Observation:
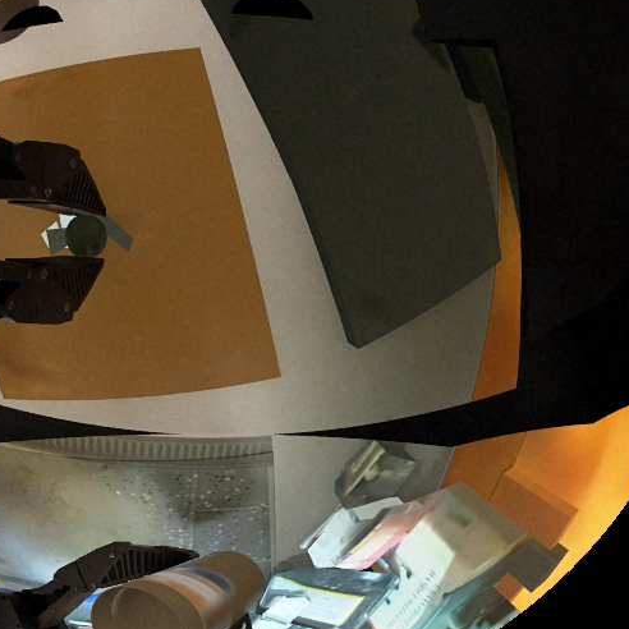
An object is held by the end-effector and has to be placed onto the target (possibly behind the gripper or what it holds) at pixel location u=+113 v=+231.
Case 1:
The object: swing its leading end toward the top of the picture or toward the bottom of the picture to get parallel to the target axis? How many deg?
3° down

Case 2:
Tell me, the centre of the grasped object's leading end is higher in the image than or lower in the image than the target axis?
lower

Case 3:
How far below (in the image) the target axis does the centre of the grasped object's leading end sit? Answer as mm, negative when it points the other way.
+2.9

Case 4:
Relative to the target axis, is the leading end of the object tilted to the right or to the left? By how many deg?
Can't tell exactly from this view: probably between 5° left and 23° right. A closer look or another angle would help.
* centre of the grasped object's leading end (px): x=88, y=235
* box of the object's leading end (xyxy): [70, 214, 107, 257]
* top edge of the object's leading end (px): x=87, y=214
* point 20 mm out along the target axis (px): x=107, y=231
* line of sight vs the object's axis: 29°

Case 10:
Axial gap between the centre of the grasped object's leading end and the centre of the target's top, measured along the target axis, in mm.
Can't tell exactly when looking along the axis: about 3 to 26 mm. A look from the side would help.
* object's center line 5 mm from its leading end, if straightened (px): x=86, y=236
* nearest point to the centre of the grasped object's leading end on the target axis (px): x=111, y=231
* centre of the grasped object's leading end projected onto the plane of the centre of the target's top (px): x=91, y=235
